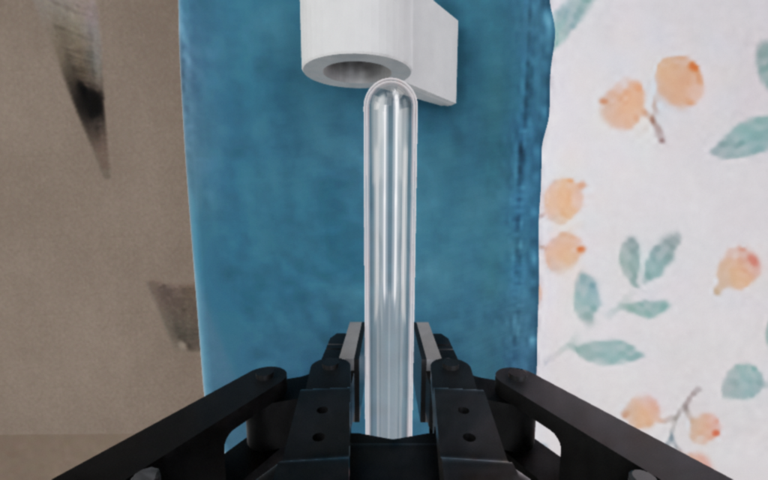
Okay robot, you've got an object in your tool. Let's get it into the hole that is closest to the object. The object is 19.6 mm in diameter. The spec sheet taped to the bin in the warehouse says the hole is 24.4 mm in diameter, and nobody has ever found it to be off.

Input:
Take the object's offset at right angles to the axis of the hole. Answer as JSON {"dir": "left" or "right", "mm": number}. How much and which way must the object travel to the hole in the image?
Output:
{"dir": "left", "mm": 11.9}
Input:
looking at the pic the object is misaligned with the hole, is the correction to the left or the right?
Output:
to the left
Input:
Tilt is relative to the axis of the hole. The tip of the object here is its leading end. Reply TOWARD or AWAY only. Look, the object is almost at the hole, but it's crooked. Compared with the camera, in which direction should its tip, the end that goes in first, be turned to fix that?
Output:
AWAY
